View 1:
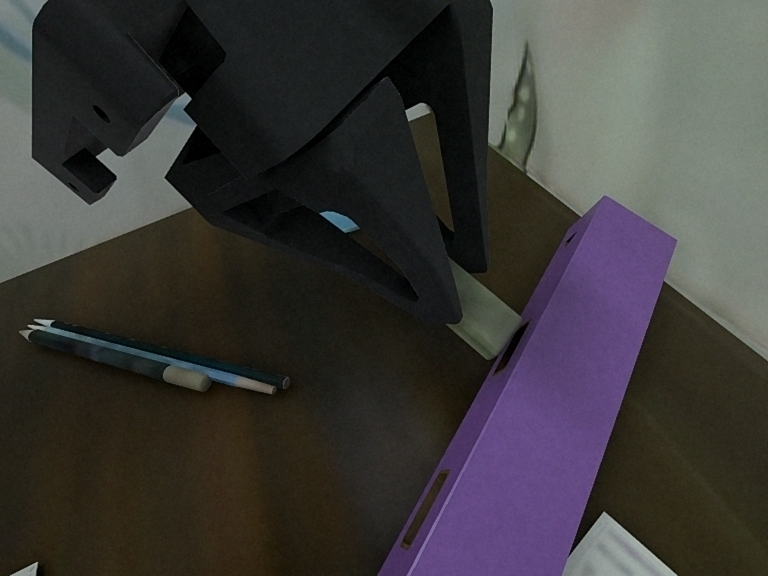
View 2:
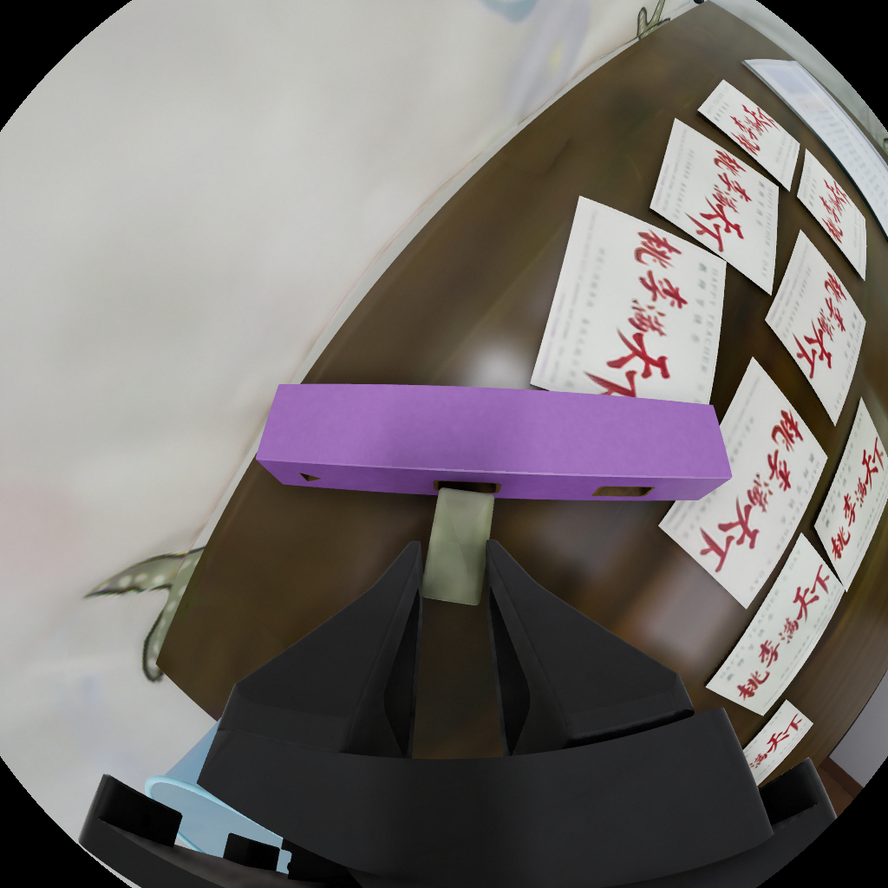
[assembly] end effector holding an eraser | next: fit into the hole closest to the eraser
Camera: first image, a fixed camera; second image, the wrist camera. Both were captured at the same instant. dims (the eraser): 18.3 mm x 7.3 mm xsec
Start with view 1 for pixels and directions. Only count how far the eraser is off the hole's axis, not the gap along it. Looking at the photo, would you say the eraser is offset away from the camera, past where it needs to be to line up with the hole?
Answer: No
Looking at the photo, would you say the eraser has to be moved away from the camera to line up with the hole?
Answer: Yes
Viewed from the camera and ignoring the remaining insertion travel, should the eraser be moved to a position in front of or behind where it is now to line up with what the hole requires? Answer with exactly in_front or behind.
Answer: behind
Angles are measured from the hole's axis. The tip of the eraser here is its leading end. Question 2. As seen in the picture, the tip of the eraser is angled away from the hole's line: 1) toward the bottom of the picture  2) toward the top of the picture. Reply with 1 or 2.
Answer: 1
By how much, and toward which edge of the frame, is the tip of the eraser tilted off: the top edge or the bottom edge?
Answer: 5° toward the bottom edge
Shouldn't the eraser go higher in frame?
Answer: No
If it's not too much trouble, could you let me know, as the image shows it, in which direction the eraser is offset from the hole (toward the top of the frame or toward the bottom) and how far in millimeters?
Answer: Toward the top of the frame, 1 mm
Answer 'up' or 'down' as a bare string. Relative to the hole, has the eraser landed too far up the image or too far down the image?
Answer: up
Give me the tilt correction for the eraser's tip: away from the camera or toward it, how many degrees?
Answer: Away from the camera, 2°
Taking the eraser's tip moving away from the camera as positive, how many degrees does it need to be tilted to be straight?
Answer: 2°
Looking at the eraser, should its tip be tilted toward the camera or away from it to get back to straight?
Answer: away
